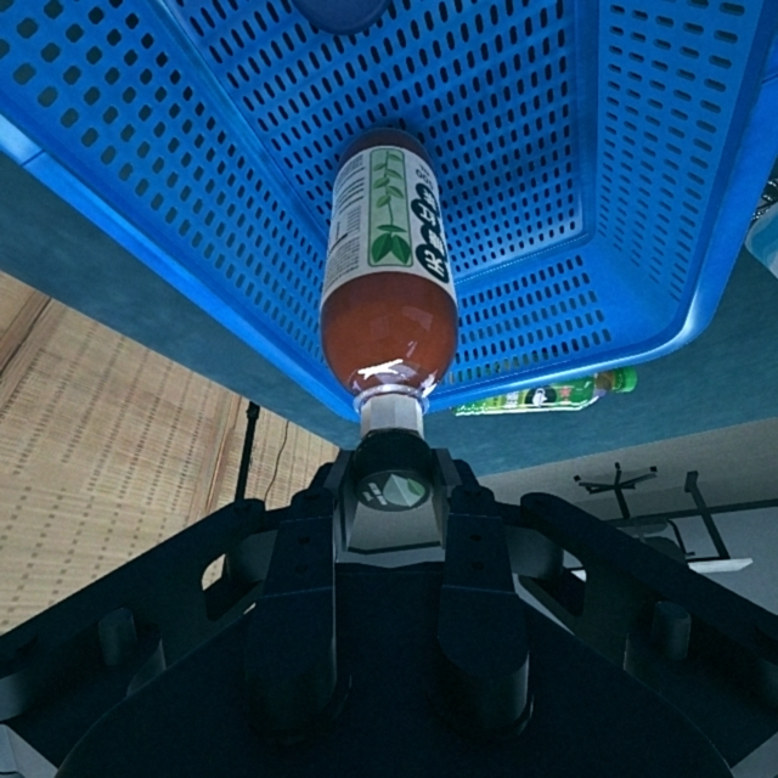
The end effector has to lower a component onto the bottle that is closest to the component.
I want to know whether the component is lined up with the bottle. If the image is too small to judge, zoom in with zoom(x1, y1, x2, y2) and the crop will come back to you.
zoom(310, 400, 450, 540)
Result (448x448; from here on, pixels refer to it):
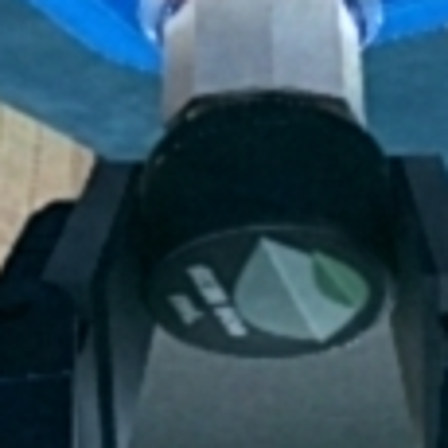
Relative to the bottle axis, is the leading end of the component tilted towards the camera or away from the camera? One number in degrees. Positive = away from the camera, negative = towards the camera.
+16
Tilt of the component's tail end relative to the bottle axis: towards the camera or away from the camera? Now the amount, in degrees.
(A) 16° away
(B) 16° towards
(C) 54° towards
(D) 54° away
B
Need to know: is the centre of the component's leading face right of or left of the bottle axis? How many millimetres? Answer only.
0.1 mm right
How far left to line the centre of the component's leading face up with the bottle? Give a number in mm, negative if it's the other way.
+0.1
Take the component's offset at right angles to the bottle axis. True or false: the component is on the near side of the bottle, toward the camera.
False
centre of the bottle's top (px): (264,128)
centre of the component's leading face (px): (266,178)
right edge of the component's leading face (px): (389,175)
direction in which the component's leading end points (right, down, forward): [-0.01, -0.68, 0.74]
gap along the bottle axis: 5.3 mm
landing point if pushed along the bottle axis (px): (265,139)
